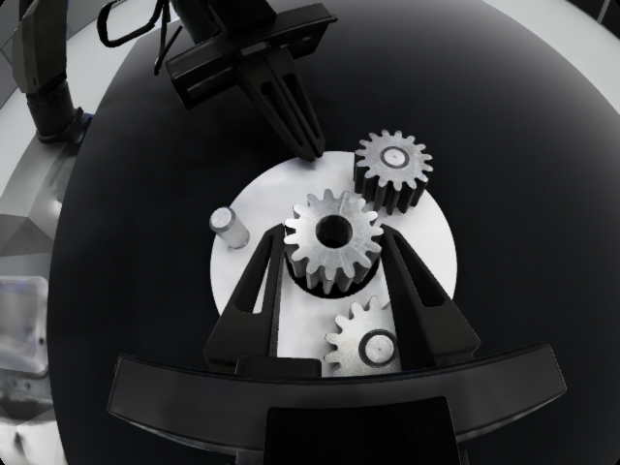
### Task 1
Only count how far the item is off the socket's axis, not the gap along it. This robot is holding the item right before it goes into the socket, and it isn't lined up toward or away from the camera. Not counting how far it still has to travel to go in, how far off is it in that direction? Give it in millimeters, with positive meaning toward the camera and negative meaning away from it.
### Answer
+2.3 mm

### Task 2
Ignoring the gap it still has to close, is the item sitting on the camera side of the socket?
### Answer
Yes

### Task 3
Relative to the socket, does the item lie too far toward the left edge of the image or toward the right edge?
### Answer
It lies too far toward the left edge.

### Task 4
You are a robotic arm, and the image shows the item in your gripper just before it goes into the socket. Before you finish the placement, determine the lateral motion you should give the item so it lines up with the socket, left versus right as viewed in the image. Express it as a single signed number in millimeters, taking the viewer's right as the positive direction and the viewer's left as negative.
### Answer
+0.9 mm

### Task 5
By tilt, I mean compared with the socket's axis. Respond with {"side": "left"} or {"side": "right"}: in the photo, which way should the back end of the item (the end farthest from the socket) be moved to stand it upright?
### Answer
{"side": "left"}
